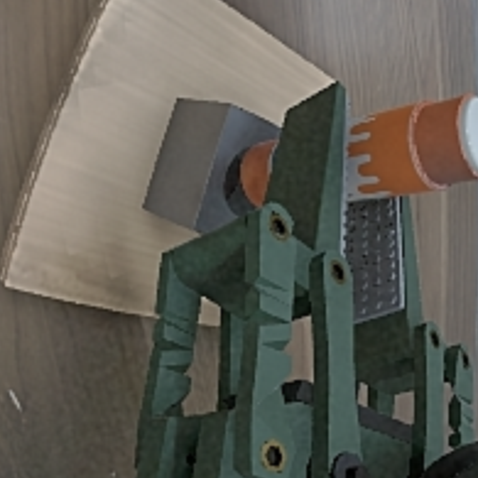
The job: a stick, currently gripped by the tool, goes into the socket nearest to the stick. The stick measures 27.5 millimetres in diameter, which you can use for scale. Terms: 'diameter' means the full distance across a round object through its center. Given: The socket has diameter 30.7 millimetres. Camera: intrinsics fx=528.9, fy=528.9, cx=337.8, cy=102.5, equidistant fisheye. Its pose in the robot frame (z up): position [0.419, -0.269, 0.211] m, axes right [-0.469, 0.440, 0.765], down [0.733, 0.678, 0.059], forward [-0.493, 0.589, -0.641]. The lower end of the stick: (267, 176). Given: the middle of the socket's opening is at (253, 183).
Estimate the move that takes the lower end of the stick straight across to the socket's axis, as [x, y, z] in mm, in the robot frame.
[3.9, 0.7, 0.0]

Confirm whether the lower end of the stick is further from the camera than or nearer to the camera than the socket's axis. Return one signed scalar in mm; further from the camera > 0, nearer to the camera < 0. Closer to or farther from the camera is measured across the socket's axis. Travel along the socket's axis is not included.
+1

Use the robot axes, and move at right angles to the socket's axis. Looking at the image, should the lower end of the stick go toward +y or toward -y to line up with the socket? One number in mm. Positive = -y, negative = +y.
-1

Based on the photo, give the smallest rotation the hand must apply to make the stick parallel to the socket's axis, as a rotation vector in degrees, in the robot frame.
[-11, 11, 0]

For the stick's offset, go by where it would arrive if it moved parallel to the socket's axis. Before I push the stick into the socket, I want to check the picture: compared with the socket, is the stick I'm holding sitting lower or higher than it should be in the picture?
higher

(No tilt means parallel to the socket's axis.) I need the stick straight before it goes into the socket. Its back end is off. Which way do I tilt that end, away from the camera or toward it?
Away from the camera.

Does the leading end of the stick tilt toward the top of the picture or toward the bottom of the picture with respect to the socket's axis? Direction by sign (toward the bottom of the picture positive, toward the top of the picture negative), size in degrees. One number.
+14.8

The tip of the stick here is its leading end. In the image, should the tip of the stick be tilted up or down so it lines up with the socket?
up
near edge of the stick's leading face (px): (240, 170)
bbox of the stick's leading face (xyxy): [240, 143, 292, 210]
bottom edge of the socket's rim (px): (245, 220)
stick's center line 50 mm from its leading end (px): (365, 158)
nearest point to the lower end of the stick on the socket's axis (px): (263, 185)
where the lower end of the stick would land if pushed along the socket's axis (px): (258, 174)
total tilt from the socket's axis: 15.7°
